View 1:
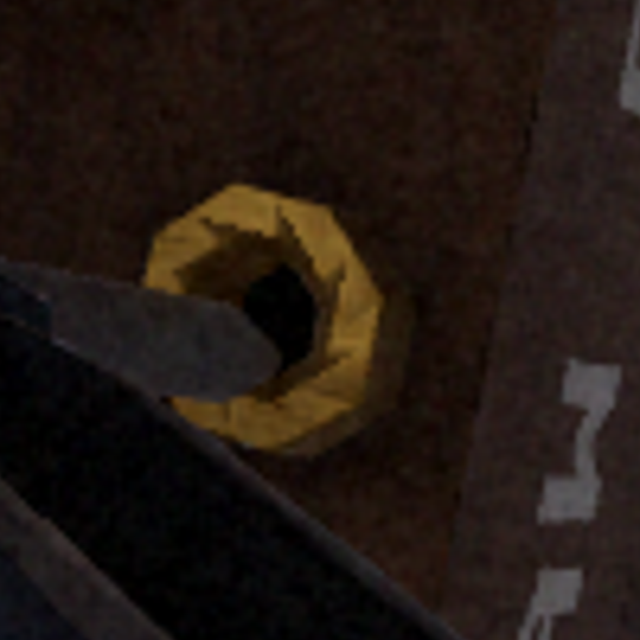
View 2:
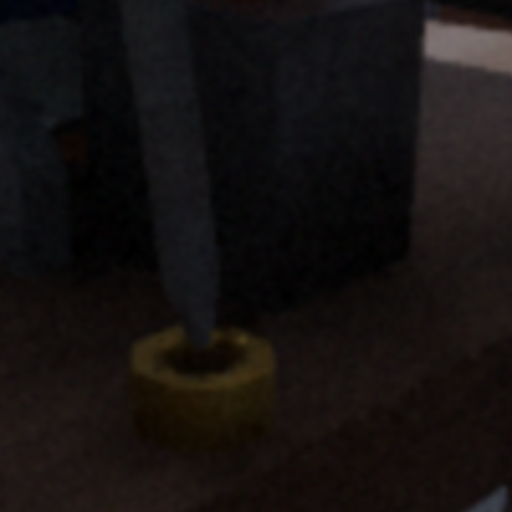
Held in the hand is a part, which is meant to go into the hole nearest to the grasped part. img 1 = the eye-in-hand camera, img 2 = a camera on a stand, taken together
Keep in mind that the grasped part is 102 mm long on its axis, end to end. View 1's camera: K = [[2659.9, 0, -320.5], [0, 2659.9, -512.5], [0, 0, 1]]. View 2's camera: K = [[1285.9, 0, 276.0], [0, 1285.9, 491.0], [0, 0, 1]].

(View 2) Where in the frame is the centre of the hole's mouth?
(202, 354)
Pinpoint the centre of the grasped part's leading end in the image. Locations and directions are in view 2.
(200, 345)
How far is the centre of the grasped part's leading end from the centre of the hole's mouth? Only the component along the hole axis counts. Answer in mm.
2.6 mm
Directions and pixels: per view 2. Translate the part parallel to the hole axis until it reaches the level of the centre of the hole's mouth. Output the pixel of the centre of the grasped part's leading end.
(201, 367)
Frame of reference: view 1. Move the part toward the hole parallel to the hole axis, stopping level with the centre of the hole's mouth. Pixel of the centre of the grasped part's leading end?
(278, 361)
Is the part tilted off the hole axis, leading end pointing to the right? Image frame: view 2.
yes
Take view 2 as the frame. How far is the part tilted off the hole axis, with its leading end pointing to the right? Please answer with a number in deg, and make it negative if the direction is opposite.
6.6
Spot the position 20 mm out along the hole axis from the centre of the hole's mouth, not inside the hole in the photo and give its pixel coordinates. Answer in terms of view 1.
(150, 297)
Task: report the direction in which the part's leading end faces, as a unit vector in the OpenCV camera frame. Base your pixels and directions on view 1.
[0.61, 0.31, 0.73]
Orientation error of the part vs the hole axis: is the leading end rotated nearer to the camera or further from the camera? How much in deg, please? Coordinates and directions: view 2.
nearer, 5.9 deg
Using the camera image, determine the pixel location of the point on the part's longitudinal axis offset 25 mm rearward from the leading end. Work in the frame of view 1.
(69, 327)
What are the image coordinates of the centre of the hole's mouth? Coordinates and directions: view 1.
(254, 315)
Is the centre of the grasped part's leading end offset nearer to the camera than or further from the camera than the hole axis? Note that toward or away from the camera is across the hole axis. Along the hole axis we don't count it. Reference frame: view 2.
nearer
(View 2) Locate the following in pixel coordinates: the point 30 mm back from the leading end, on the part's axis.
(159, 55)
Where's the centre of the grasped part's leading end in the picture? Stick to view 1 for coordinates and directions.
(266, 360)
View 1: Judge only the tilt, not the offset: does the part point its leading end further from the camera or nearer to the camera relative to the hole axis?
nearer
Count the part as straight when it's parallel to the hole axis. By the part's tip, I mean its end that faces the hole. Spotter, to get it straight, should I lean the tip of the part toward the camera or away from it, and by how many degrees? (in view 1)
Away from the camera, 8.8°
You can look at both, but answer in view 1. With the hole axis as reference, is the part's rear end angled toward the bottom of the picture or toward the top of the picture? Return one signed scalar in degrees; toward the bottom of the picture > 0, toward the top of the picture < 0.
-0.7
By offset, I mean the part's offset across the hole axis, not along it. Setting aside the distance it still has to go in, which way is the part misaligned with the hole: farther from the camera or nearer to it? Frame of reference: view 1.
Nearer
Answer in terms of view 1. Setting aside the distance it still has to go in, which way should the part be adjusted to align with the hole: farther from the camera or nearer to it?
Farther
